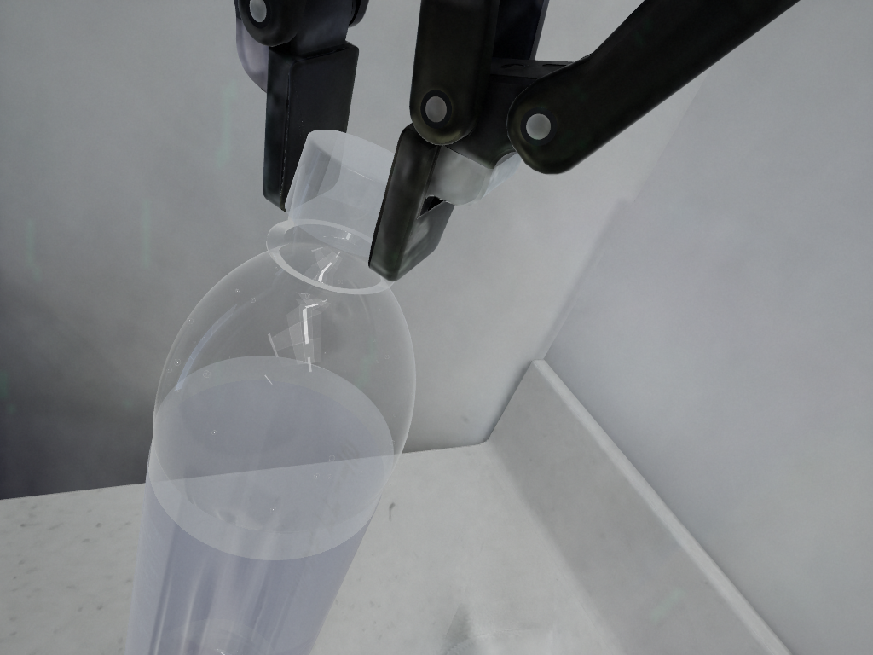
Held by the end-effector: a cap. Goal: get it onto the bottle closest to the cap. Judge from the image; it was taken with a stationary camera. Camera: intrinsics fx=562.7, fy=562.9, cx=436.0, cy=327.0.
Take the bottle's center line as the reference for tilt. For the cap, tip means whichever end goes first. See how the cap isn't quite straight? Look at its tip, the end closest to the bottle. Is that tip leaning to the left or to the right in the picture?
Left
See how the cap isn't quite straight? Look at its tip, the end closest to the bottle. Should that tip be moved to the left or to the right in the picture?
Right
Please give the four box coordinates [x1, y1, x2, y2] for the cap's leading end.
[284, 194, 400, 258]
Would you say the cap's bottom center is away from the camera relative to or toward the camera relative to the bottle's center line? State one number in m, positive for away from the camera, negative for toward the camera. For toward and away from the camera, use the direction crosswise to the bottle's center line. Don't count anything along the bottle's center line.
0.001
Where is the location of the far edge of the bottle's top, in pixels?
[343, 223]
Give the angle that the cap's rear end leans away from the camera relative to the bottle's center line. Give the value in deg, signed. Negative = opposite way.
3
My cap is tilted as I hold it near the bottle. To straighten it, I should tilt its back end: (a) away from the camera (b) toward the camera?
b
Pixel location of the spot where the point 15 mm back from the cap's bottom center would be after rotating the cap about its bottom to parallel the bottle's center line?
[361, 167]
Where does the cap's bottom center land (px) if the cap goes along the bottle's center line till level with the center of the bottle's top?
[337, 249]
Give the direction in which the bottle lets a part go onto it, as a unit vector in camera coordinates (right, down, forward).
[-0.34, 0.79, 0.51]
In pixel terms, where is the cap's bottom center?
[344, 225]
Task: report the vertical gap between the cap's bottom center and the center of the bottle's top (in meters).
0.007 m
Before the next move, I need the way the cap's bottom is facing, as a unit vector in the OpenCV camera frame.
[-0.42, 0.79, 0.45]
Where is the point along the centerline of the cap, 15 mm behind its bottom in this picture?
[367, 168]
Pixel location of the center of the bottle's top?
[335, 250]
